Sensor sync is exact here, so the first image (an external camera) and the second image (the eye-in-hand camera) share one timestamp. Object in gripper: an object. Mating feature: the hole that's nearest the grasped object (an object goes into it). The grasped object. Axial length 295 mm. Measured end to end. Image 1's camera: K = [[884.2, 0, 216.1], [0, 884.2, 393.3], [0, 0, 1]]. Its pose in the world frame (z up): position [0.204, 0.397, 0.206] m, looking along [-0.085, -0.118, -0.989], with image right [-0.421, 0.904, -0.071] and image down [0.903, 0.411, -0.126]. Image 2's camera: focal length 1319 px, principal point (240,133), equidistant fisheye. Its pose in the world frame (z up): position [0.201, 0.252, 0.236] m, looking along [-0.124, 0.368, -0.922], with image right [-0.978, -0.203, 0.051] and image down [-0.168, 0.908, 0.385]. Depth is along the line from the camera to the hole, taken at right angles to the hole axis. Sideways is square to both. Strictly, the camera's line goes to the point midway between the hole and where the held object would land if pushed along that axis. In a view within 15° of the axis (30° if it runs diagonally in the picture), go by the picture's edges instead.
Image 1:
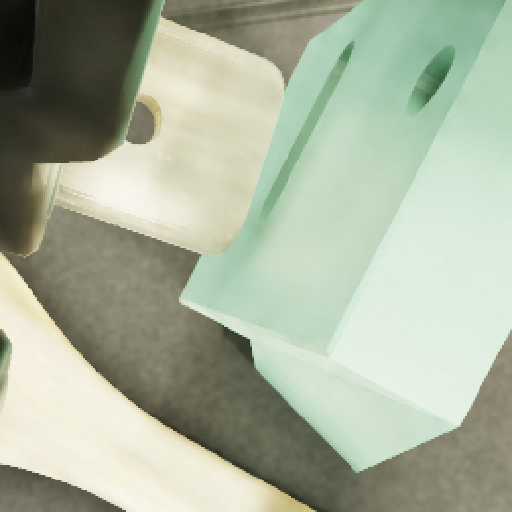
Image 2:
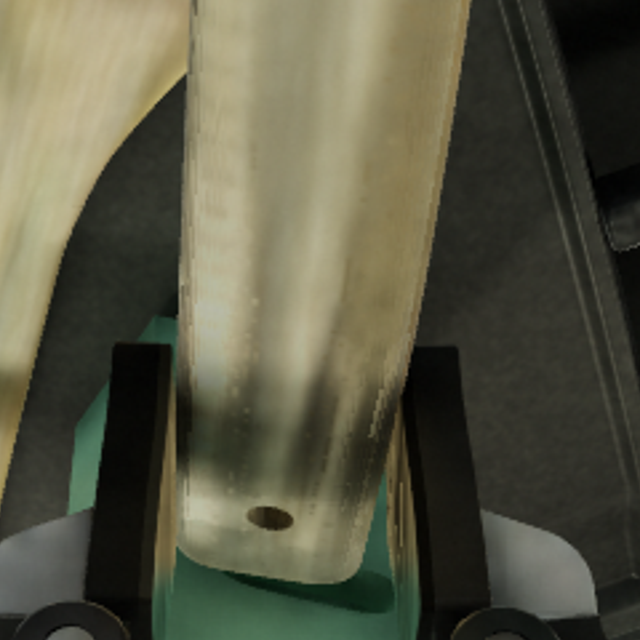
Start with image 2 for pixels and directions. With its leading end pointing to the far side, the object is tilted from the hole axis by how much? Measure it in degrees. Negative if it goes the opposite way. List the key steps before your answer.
Leading end at (266,559)
50 mm back along its center line: (284,378)
If it were straight, that would be at (363,362)
The difference has a component of 44.8 px to the near side
At about 6.81 px/mm, that's 44.8 / 6.81 = 6.6 mm
Its rear end leans asin(6.6 / 50) = 8° that way, so its leading end points to the far side
So: 8
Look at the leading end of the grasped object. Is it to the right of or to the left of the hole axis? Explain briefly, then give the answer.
Leading end at (266,559), hole at (309,578)
Gap along the axis ≈ 3.9 mm
Pushed straight in, it lands at (260,571)
Its miss has a component of 46.3 px left
Scale that way ≈ 6.74 px/mm
Offset = 46.3 / 6.74 = 6.9 mm
So: Left
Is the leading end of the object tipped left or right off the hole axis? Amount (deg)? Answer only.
Right, 8°
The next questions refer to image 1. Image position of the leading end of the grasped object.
(258,167)
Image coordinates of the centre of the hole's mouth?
(305,133)
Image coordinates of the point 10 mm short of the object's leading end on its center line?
(190,141)
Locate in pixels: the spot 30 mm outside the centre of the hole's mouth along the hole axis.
(109,16)
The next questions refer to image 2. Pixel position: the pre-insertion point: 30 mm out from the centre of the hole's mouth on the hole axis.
(366,477)
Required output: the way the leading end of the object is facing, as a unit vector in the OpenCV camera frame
[-0.02, 0.68, 0.73]
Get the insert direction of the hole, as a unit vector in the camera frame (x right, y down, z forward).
[-0.21, 0.70, 0.68]
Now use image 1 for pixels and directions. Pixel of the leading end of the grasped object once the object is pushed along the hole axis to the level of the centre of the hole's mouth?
(282,181)
